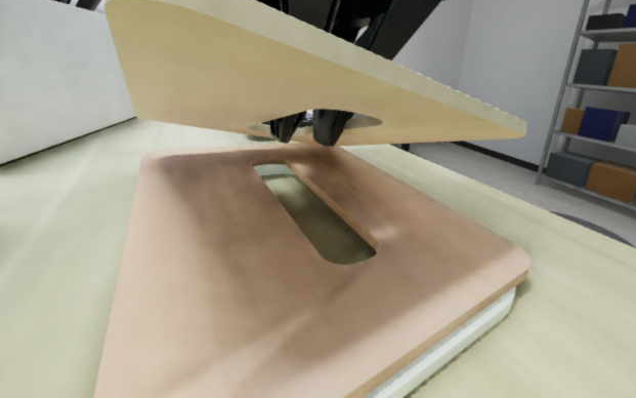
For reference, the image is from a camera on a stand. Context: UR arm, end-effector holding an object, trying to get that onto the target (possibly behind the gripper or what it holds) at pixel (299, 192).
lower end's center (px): (302, 126)
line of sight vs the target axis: 66°
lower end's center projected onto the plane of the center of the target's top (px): (299, 192)
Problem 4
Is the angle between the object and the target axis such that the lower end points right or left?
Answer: left
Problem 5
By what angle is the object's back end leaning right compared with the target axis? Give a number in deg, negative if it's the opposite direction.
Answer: 4
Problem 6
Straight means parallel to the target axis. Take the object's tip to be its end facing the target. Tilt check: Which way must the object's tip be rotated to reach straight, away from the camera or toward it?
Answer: The tip must be rotated 19° away from the camera.
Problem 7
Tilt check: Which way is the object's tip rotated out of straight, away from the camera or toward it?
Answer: The tip is rotated 19° toward the camera.
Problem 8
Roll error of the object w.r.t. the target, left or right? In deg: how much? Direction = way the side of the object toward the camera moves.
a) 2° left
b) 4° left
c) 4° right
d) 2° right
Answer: d
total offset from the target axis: 0.0 cm
